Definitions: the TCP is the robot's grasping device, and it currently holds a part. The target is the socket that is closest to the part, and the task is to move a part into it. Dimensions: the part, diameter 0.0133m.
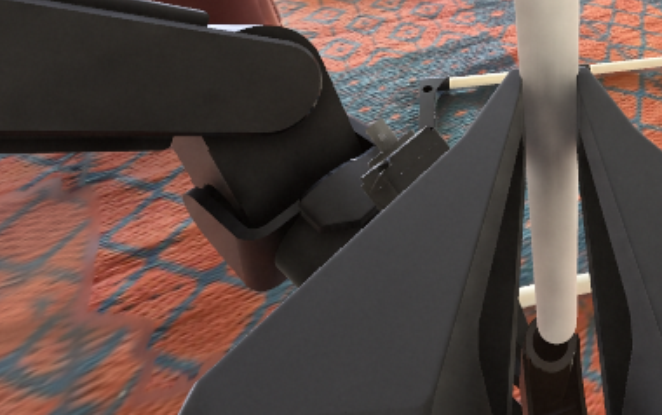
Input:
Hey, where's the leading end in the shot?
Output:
[557, 321]
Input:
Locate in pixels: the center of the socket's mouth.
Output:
[550, 340]
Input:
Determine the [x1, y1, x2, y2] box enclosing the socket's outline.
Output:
[532, 319, 568, 362]
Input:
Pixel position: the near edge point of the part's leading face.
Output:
[553, 343]
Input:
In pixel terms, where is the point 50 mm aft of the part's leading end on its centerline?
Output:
[554, 227]
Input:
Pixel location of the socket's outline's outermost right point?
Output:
[568, 344]
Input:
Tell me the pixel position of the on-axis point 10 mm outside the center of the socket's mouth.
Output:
[553, 326]
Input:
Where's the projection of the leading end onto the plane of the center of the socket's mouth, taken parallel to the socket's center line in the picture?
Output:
[551, 353]
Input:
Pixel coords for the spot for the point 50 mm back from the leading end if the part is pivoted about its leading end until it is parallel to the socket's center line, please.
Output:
[573, 229]
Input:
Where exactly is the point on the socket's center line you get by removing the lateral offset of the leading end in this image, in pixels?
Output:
[556, 307]
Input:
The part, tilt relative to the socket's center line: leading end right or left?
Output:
right
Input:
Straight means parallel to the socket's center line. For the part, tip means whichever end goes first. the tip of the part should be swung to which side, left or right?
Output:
left
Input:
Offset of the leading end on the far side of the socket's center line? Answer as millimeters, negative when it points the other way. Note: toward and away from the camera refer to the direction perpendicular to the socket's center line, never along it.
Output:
-4.1
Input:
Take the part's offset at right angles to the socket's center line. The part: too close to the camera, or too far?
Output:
Too close
